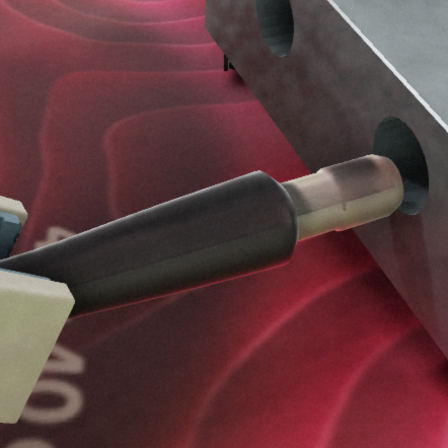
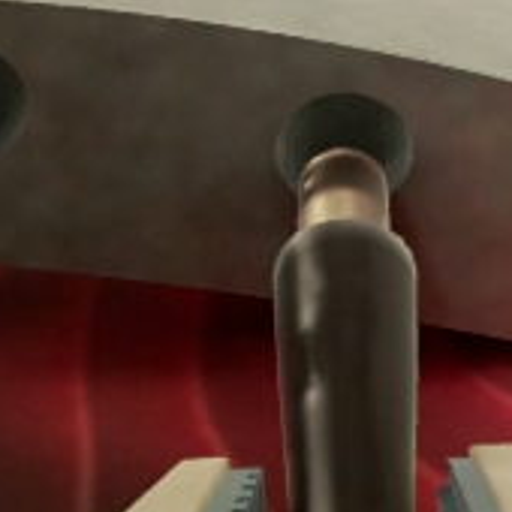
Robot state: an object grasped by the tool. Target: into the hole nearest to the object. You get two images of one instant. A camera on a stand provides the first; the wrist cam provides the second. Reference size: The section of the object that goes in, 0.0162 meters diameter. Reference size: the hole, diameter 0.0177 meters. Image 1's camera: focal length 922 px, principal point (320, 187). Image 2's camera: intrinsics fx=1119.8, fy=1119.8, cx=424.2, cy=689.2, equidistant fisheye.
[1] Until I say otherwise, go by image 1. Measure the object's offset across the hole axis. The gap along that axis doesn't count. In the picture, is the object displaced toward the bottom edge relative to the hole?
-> Yes

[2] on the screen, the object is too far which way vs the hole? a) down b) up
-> a

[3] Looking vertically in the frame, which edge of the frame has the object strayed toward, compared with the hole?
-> The bottom edge

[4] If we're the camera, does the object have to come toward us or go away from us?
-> toward us

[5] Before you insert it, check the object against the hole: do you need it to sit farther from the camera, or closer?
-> Closer

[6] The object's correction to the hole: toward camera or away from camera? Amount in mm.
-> Toward camera, 2 mm.
